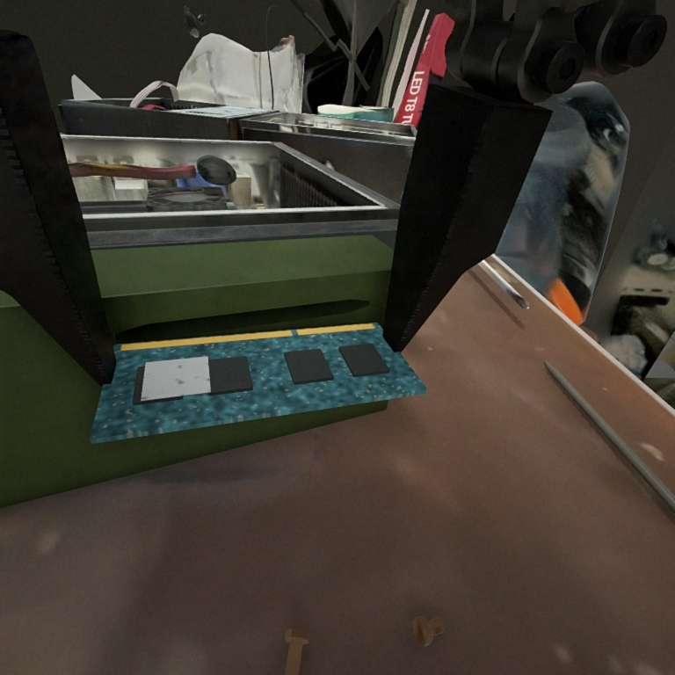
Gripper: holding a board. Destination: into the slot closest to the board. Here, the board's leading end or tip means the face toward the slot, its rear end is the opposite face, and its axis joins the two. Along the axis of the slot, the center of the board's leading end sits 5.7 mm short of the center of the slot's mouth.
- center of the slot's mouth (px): (257, 317)
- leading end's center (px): (258, 334)
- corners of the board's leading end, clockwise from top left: (113, 344), (377, 322), (376, 325), (114, 348)
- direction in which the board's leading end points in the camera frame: [-0.30, -0.54, 0.78]
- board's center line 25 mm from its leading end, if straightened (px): (288, 394)
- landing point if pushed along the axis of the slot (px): (253, 323)
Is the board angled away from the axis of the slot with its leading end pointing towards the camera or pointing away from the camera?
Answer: away
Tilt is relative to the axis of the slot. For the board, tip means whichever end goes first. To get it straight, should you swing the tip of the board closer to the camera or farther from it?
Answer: closer
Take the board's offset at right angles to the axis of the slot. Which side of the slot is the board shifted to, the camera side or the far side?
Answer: The far side, 1 mm.
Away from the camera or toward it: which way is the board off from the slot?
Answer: away
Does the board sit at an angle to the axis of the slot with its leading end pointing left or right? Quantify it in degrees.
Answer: right, 6°
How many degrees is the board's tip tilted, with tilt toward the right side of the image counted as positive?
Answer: 6°
